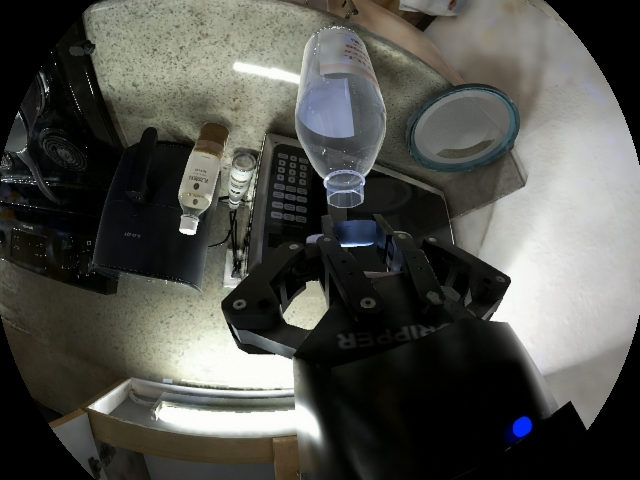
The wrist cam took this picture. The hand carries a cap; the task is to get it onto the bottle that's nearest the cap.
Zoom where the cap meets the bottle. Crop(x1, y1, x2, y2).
crop(300, 170, 400, 270)
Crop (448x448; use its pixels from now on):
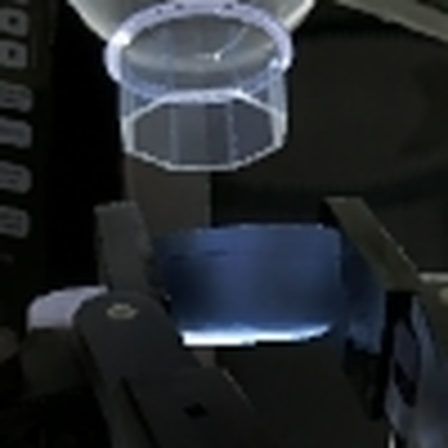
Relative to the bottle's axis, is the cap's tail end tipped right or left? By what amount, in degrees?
right, 1.4°
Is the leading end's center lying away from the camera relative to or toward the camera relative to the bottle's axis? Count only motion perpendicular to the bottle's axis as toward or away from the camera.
away
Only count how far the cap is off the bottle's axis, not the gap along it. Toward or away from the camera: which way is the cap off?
Away from the camera
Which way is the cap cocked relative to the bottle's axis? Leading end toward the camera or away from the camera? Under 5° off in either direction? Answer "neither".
toward
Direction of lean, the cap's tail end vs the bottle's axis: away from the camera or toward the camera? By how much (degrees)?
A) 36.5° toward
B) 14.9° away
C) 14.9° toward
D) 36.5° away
B
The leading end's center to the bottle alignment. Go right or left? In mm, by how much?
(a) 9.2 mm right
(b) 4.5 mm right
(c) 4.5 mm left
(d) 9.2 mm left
c
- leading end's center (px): (237, 237)
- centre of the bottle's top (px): (204, 134)
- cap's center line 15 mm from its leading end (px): (243, 331)
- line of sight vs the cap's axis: 82.6°
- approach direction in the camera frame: [0.01, -0.95, 0.31]
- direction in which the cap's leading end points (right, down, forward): [-0.05, -1.00, 0.06]
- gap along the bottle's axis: 13.0 mm
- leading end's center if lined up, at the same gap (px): (207, 210)
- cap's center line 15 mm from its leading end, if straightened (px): (240, 327)
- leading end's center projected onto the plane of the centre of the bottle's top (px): (233, 165)
